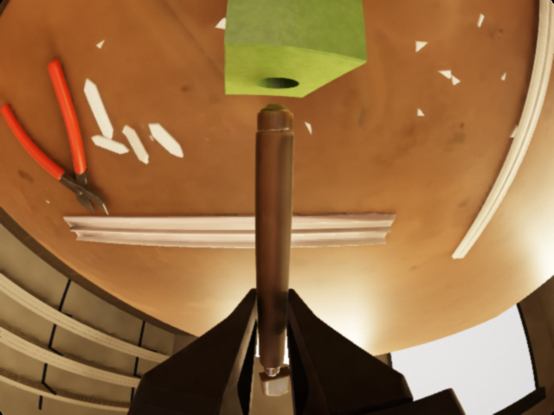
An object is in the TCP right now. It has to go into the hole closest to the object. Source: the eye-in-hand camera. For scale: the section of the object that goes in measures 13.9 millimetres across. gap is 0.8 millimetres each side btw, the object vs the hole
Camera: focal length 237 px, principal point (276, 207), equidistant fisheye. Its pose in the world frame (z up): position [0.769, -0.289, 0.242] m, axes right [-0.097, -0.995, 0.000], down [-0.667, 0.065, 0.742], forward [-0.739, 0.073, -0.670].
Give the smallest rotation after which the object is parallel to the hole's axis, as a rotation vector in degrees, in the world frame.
[0, 1, 0]
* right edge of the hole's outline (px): (299, 84)
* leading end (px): (275, 104)
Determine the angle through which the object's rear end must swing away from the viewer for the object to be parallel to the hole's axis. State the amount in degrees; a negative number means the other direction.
-1
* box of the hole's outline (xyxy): [254, 77, 299, 88]
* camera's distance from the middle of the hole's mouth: 8.6 cm
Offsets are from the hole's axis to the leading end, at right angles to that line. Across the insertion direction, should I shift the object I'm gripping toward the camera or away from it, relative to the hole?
I should shift it toward the camera.
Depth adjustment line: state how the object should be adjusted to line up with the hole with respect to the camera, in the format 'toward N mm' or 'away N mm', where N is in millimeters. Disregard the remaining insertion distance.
toward 4.6 mm
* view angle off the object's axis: 81 degrees
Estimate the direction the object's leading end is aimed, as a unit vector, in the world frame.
[0.84, -0.10, -0.53]
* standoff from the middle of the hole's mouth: 7.0 mm
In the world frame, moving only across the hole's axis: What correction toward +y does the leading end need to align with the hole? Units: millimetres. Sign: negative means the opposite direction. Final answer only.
-0.7
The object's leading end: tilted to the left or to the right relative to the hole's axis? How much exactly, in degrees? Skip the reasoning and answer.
0 degrees
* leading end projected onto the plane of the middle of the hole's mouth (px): (275, 86)
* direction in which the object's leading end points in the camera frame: [0.02, -0.96, -0.28]
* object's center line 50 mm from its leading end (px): (273, 234)
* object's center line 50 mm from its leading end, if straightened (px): (273, 235)
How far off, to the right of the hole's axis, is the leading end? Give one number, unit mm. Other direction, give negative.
-0.4
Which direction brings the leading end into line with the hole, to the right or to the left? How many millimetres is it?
right, 0.4 mm
